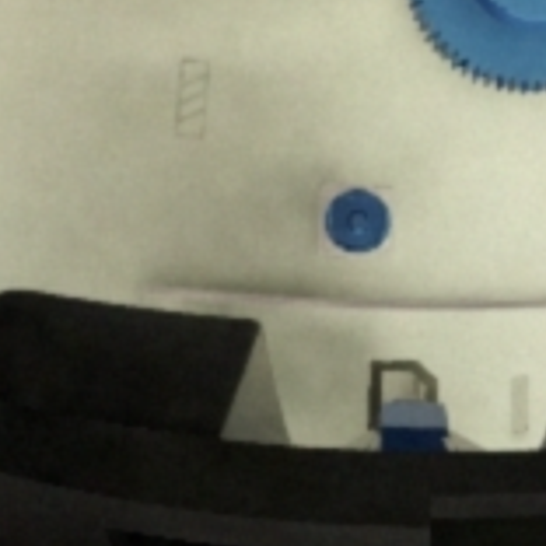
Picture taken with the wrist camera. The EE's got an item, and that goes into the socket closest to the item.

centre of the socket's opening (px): x=402, y=408
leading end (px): x=411, y=435
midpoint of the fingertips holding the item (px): x=407, y=448
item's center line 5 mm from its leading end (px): x=411, y=442
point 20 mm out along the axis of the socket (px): x=410, y=428
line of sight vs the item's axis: 19 degrees
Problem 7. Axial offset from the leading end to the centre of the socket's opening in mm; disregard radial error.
Hard to tell from nearly end-on: about 5 to 26 mm. A side view would help.
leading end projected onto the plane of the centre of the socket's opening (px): x=404, y=417
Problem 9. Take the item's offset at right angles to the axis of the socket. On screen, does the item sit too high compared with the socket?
No
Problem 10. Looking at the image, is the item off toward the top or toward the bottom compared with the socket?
It's off toward the bottom of the image.
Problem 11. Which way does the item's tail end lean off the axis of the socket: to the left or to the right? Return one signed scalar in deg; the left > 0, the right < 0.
5
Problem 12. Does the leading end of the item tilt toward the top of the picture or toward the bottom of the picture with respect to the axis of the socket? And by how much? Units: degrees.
4 degrees up
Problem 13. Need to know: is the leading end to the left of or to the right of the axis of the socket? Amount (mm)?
0 mm
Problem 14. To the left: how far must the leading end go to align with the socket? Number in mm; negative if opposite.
0
